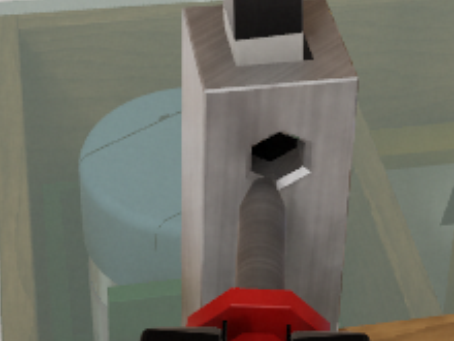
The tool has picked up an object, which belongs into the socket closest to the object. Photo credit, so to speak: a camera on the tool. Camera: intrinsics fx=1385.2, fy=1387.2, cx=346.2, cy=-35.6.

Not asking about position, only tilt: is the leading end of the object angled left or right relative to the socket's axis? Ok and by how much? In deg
12° right
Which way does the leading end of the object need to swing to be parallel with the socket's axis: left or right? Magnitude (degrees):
12° left
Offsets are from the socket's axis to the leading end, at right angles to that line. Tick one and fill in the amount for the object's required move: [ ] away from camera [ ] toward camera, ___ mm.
Toward camera, 3 mm
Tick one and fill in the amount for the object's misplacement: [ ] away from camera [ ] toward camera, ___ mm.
Away from camera, 3 mm
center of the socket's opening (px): [278, 160]
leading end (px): [263, 186]
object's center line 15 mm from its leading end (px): [260, 266]
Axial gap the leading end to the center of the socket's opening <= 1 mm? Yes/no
yes
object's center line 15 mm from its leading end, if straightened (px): [286, 264]
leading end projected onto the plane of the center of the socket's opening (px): [262, 181]
